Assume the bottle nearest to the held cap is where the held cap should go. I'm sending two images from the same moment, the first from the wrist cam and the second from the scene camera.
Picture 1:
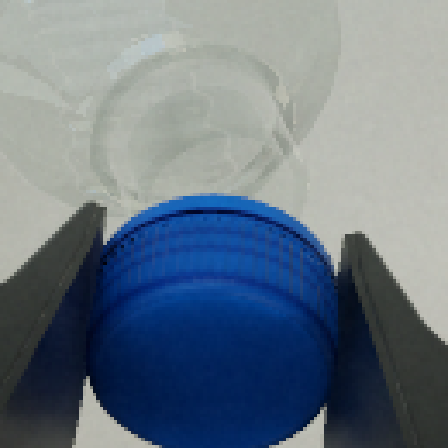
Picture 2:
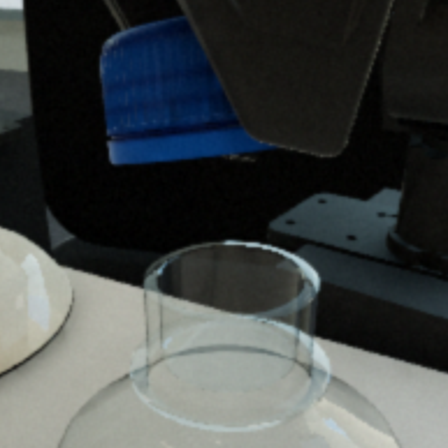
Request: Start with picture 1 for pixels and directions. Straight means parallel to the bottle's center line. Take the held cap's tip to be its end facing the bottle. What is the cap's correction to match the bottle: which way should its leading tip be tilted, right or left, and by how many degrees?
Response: Left, 16 degrees

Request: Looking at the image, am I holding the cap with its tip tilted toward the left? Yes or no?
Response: No

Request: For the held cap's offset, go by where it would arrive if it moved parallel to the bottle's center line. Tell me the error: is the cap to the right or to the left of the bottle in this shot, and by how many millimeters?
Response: To the left, 5.2 millimeters

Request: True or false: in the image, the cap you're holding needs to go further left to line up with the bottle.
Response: False

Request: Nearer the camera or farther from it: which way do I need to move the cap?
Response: Farther from it.

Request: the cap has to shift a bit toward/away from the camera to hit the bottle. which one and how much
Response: away, 2.0 mm

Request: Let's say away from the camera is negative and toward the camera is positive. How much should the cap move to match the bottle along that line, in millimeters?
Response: -2.0 mm

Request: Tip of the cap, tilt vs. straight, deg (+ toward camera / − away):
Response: -6°

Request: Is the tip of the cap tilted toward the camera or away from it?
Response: away
